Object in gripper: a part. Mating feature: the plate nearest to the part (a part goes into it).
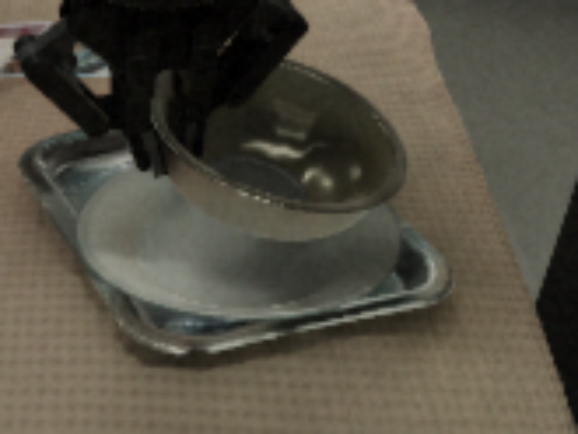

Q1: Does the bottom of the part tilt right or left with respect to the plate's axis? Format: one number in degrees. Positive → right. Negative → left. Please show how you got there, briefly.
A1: Bottom at (254, 191)
50 mm back along its center line: (279, 127)
If it were straight, that would be at (256, 116)
The difference has a component of 23.0 px right
At about 1.98 px/mm, that's 23.0 / 1.98 = 11.6 mm
Its top leans asin(11.6 / 50) = 13° that way, so its bottom points left
Final answer: -13

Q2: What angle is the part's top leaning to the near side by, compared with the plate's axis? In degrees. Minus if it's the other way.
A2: +9
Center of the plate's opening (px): (240, 221)
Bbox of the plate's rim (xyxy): [86, 151, 392, 311]
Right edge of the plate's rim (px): (393, 234)
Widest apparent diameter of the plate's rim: 307 px
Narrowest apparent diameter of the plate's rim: 159 px
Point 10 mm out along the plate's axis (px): (240, 207)
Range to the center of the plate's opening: 54.9 cm
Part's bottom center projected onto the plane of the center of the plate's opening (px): (253, 227)
